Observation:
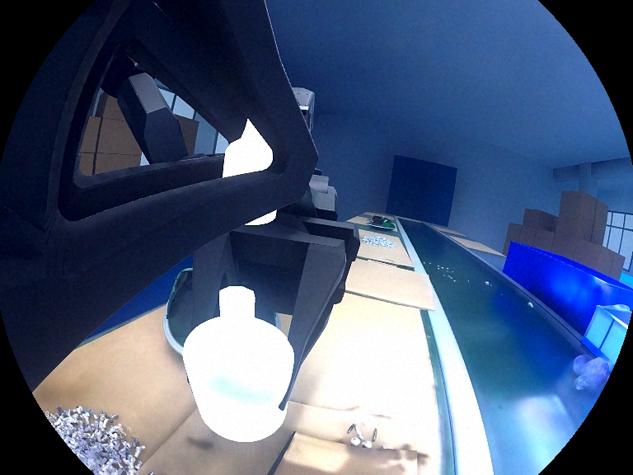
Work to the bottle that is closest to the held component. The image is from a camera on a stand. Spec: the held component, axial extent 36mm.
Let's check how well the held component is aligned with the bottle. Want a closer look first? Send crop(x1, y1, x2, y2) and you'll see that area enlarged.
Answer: crop(100, 100, 360, 360)
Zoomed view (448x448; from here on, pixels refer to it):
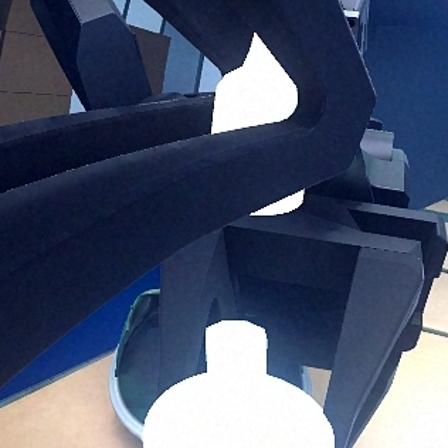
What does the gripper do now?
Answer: Swing the held component's upper end 14° away from the camera, pivoting on its lower end. Move the held component 2.1 mm left and 2.5 mm away from the camera. Then slide it straight on.
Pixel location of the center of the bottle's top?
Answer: (236, 334)
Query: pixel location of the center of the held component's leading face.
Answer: (255, 194)
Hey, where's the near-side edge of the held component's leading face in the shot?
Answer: (254, 215)
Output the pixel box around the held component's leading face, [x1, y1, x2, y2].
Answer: [207, 177, 303, 215]
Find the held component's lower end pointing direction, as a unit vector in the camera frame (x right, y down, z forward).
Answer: [-0.20, 0.88, 0.44]
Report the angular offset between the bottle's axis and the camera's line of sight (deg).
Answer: 61°
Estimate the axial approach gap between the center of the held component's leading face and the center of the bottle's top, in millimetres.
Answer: 28.7 mm
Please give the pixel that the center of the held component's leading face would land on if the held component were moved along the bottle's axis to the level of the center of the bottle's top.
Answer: (246, 340)
